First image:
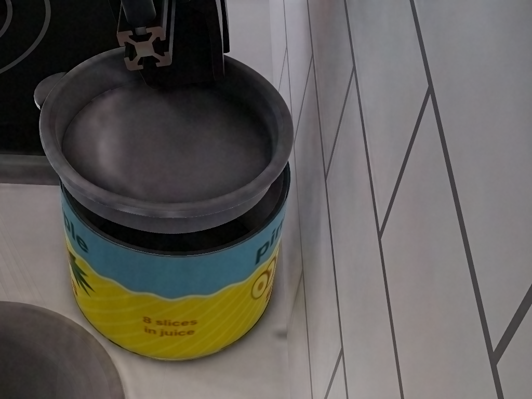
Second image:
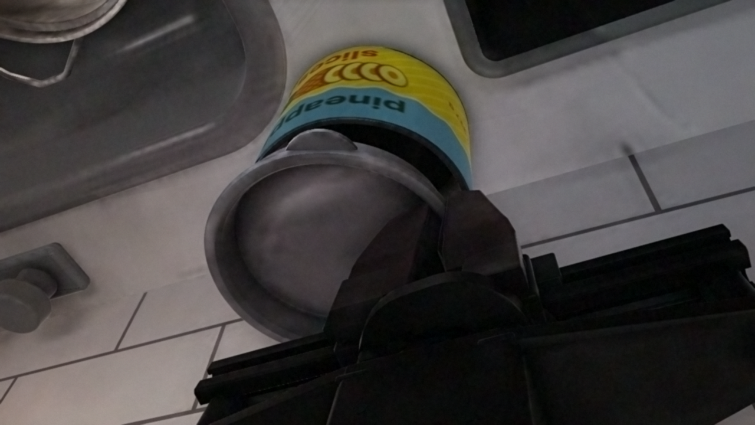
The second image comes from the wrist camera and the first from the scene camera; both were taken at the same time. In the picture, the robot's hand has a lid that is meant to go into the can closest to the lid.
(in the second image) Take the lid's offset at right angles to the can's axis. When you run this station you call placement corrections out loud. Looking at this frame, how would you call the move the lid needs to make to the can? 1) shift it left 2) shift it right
2

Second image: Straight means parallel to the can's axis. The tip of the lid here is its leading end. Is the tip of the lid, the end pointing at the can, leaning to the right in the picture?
No

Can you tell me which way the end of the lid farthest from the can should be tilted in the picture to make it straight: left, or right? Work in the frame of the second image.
Left
